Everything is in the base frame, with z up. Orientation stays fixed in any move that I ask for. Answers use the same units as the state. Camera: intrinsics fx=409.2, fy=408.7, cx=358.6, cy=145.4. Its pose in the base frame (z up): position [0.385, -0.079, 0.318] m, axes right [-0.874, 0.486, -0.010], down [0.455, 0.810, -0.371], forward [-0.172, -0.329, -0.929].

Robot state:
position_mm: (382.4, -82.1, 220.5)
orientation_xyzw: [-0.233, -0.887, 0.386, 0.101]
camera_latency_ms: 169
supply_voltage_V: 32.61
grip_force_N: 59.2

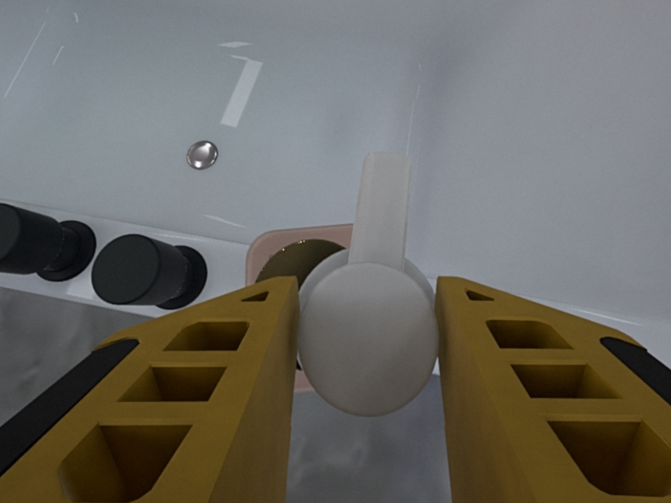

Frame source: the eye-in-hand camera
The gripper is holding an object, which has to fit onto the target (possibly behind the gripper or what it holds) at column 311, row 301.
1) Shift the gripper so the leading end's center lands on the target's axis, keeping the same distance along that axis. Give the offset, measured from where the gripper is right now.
(12.7, -13.9, 0.0)
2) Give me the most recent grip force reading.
59.2 N
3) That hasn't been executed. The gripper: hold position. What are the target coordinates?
(382.4, -82.1, 220.5)
